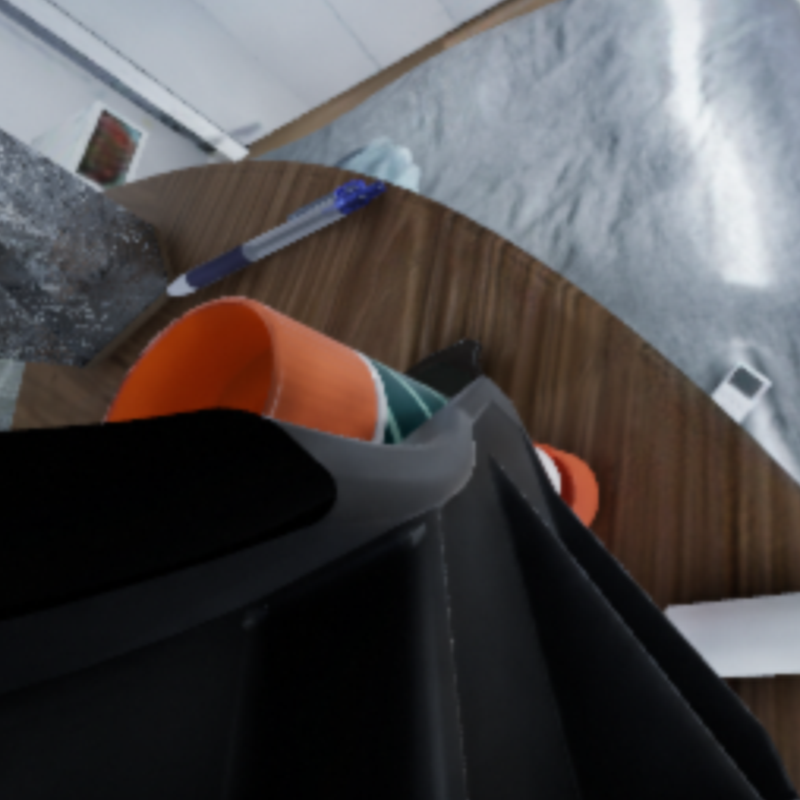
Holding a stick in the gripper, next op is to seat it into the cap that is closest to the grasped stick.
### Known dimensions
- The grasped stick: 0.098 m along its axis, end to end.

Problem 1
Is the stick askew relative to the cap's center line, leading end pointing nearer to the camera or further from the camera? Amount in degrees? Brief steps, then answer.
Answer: Leading end at [520, 488]
50 mm back along its center line: [421, 463]
If it were straight, that would be at [415, 476]
The difference has a component of 3.6 px nearer to the camera
At about 4.34 px/mm, that's 3.6 / 4.34 = 0.8 mm
Its rear end leans asin(0.8 / 50) = 1° that way, so its leading end points further from the camera
Answer: further, 1 deg
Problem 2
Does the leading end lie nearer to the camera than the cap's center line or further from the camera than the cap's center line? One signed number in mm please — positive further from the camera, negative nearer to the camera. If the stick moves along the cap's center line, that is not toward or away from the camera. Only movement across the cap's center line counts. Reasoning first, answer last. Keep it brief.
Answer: Leading end at [520, 488], cap at [531, 492]
Gap along the axis ≈ 1.6 mm
Pushed straight in, it lands at [522, 488]
Its miss has a component of 8.6 px further from the camera
Scale that way ≈ 3.27 px/mm
Offset = 8.6 / 3.27 = 2.6 mm
Answer: 2.6
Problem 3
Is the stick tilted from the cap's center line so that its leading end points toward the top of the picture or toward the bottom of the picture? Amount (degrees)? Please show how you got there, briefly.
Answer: Leading end at [520, 488]
50 mm back along its center line: [421, 463]
If it were straight, that would be at [415, 476]
The difference has a component of 13.4 px toward the top of the picture
At about 5.55 px/mm, that's 13.4 / 5.55 = 2.4 mm
Its rear end leans asin(2.4 / 50) = 3° that way, so its leading end points toward the bottom of the picture
Answer: down, 3 deg
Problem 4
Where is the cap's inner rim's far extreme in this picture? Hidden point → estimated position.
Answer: [492, 487]
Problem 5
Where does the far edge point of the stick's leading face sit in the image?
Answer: [483, 484]
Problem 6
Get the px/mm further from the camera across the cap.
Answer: 3.3
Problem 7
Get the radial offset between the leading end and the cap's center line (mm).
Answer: 2.7 mm
